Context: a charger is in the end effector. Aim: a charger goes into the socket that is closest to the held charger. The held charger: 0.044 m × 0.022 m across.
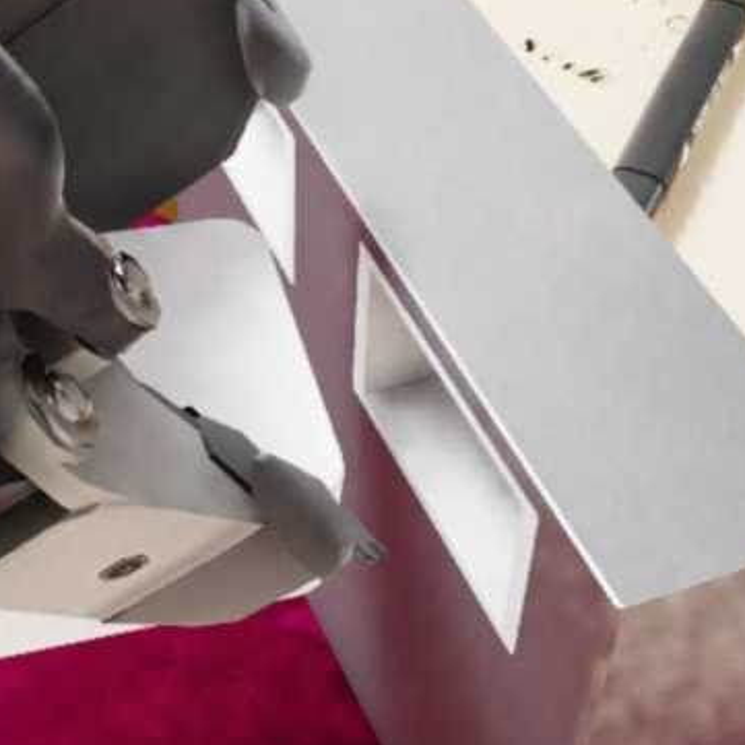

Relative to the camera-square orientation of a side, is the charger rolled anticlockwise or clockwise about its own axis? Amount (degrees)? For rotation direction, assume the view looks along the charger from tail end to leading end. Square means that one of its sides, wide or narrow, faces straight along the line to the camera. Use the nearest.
35° anticlockwise
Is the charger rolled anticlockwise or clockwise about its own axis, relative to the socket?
clockwise
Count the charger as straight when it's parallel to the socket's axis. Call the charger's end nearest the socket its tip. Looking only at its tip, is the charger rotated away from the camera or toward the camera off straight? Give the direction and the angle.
Toward the camera, 3°
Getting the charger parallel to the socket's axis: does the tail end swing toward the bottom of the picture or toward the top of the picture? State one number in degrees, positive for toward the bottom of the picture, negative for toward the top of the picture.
+5
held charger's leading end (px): (297, 399)
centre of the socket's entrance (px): (434, 444)
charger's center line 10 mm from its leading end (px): (220, 412)
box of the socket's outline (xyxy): [363, 266, 522, 627]
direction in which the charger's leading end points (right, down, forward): [0.93, -0.20, 0.30]
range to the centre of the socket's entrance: 20.7 cm
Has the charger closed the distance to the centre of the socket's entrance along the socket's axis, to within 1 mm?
no
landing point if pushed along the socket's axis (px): (414, 369)
